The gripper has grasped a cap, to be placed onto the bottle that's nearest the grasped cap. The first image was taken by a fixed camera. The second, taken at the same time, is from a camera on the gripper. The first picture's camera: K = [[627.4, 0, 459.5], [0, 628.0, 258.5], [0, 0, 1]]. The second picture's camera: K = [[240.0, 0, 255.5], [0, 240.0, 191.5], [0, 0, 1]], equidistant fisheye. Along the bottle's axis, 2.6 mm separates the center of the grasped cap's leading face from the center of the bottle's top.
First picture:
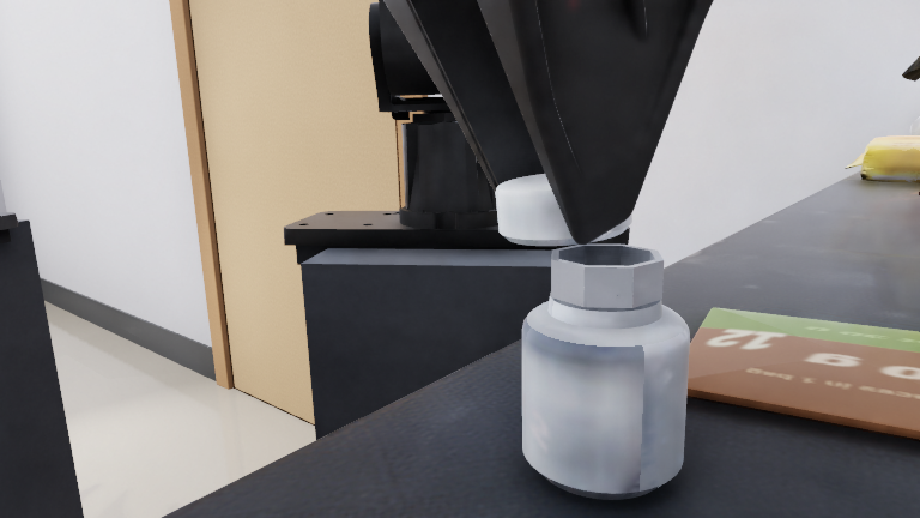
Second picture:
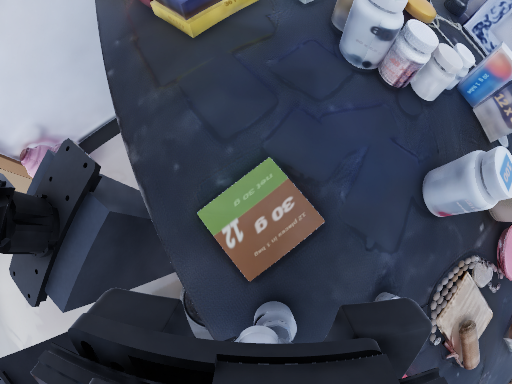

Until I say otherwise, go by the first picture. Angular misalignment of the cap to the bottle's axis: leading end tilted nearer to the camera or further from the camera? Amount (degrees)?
Further, 1°
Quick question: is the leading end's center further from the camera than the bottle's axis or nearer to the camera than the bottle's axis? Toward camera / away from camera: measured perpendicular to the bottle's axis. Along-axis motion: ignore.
Further
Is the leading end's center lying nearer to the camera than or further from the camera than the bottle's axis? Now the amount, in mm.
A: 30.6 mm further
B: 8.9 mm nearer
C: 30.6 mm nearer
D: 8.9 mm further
D
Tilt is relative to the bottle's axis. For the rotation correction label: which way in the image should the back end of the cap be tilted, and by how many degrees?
Right, 4°
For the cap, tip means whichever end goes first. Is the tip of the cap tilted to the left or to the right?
The tip is tilted to the right.
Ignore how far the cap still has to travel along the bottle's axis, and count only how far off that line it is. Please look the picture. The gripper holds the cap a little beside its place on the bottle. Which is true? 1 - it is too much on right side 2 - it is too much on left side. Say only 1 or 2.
2
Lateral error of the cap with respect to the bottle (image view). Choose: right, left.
Left
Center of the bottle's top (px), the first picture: [605, 254]
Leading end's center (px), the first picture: [564, 232]
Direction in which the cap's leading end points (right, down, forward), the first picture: [0.11, 0.97, 0.23]
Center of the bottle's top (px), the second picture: [276, 337]
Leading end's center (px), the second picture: [258, 342]
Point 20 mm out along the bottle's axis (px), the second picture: [278, 350]
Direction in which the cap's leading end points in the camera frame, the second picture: [0.03, 0.11, 0.99]
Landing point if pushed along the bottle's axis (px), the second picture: [258, 340]
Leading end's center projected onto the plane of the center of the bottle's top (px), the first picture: [564, 245]
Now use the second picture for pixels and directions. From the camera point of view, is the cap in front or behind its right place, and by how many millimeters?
Behind, 0.9 mm
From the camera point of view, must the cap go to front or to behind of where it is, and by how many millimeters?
To front, 0.9 mm
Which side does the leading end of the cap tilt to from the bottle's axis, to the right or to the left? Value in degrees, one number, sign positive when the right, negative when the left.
2
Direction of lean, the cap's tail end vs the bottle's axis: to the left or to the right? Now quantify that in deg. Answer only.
Left, 2°
